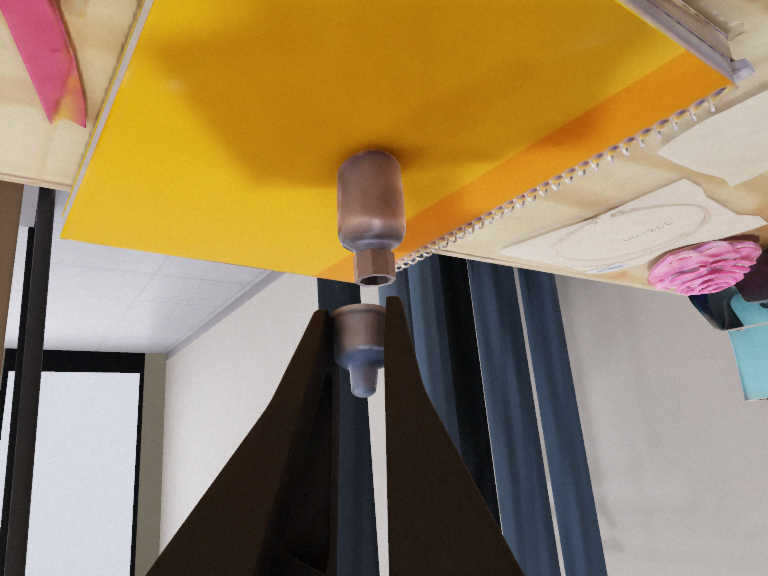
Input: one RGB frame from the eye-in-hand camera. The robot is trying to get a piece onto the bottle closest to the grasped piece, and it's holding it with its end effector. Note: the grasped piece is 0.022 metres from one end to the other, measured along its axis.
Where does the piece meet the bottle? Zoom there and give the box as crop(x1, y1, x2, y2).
crop(240, 200, 500, 460)
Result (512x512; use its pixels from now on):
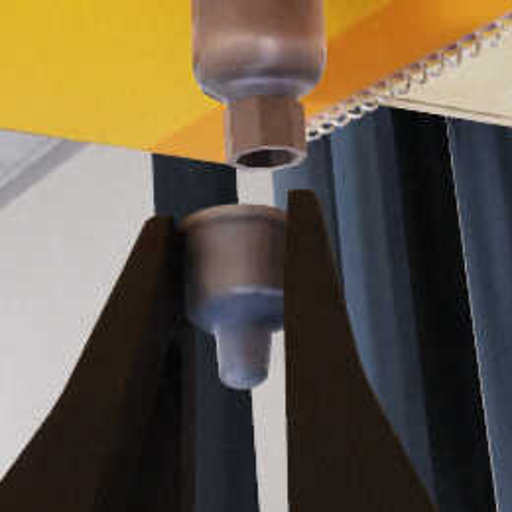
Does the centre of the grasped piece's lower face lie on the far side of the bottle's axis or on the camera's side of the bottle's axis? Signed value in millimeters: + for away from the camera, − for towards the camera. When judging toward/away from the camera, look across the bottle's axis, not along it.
-15.6
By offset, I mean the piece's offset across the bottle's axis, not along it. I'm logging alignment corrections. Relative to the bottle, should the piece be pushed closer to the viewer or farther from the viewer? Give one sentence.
It should be pushed farther from the viewer.
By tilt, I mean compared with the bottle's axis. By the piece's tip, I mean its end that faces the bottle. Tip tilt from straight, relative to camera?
12° away from the camera.
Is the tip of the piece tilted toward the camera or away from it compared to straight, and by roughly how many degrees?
Away from the camera, 12°
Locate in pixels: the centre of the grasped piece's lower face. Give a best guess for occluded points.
(239, 229)
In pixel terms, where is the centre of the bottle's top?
(266, 159)
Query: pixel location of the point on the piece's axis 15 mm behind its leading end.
(242, 332)
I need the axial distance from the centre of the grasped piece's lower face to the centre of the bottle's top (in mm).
15.0
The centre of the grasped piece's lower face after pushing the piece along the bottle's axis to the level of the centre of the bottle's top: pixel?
(232, 127)
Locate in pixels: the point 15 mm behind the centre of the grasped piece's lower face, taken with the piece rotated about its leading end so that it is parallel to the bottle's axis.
(247, 338)
